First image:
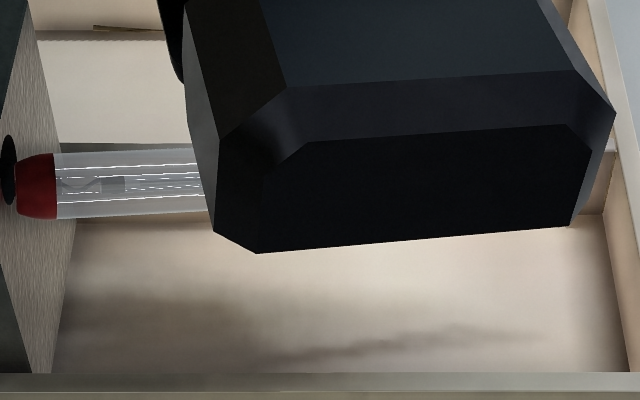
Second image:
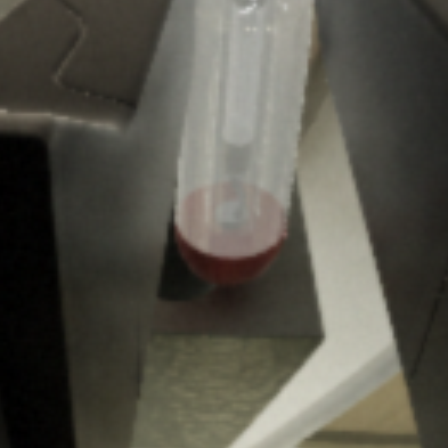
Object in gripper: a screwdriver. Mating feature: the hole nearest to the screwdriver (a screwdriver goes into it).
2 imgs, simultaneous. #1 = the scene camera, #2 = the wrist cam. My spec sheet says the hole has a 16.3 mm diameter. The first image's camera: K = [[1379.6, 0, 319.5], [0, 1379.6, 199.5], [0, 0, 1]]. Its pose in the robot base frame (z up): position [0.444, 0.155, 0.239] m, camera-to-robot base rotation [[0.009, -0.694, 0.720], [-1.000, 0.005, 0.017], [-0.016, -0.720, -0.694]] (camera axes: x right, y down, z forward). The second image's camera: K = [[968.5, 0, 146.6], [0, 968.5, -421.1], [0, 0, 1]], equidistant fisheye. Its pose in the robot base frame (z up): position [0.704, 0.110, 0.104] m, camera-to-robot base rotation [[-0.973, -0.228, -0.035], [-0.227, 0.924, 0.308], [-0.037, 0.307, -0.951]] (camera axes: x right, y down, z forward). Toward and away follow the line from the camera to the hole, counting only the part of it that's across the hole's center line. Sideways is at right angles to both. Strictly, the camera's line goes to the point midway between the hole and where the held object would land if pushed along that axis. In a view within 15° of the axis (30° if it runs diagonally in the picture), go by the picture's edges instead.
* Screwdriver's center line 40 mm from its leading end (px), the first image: x=191, y=179
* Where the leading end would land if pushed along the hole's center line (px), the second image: x=221, y=267
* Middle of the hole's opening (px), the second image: x=170, y=254
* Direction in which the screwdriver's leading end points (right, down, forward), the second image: [-0.01, 0.99, 0.17]
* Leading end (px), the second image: x=227, y=257
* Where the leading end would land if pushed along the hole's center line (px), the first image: x=2, y=188
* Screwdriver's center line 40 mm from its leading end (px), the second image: x=246, y=43
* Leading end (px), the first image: x=15, y=188
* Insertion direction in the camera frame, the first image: [-1.00, 0.01, 0.02]
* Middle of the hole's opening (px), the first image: x=8, y=169
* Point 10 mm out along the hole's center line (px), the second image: x=188, y=218

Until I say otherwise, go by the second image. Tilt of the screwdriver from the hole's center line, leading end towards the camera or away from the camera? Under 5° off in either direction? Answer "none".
none

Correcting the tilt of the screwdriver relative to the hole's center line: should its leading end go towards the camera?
No

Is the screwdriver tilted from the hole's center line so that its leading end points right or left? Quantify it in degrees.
Right, 15°

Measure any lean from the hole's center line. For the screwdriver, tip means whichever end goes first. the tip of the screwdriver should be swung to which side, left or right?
left
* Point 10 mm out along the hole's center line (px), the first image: x=52, y=169
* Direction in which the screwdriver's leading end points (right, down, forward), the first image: [-0.97, 0.05, -0.24]

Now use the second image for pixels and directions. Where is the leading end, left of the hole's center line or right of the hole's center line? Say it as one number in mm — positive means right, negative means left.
7.4

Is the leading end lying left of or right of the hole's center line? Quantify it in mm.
Right, 7.4 mm

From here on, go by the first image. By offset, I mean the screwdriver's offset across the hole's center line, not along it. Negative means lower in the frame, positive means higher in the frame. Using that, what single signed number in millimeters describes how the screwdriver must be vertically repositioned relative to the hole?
+4.2 mm

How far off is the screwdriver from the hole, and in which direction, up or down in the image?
4.2 mm down

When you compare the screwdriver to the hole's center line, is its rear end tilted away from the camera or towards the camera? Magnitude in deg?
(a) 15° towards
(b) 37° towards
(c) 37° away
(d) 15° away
d

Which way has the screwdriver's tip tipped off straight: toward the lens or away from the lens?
Toward the lens, by 15°.
